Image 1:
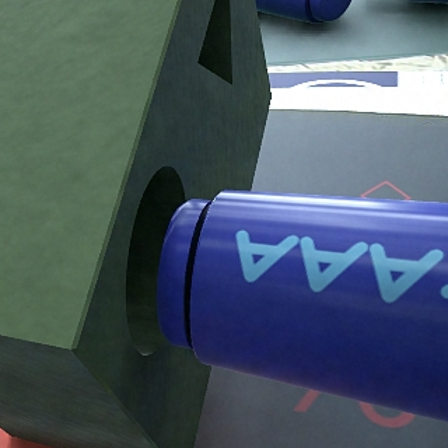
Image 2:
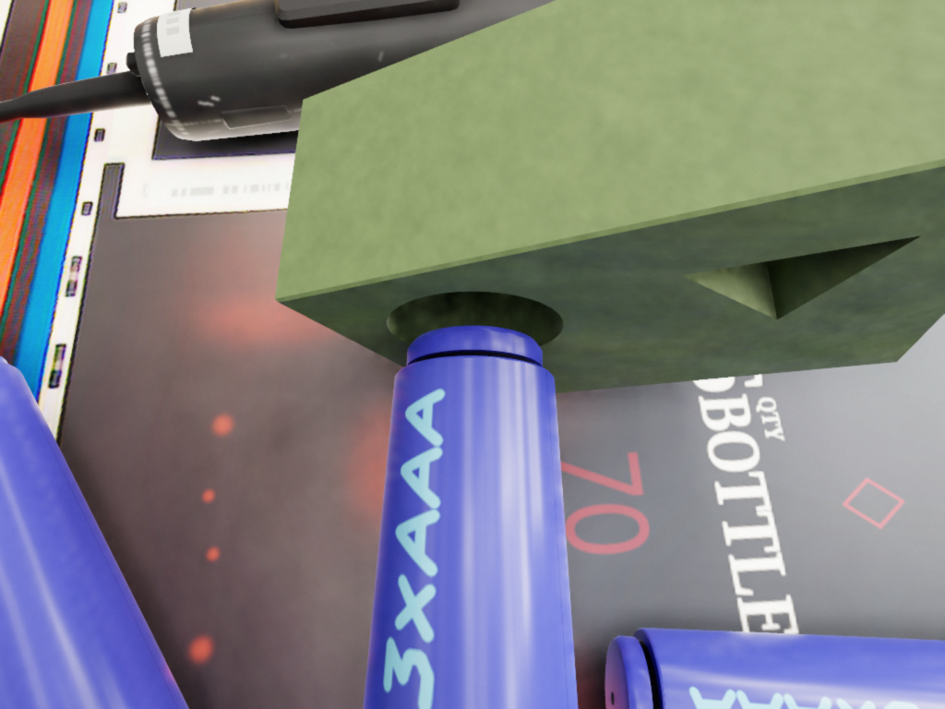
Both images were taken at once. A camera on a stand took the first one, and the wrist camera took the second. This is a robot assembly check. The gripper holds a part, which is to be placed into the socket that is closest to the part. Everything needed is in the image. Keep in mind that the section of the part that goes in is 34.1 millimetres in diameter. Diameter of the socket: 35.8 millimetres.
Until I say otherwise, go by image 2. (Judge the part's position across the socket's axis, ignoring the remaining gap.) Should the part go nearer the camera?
Yes
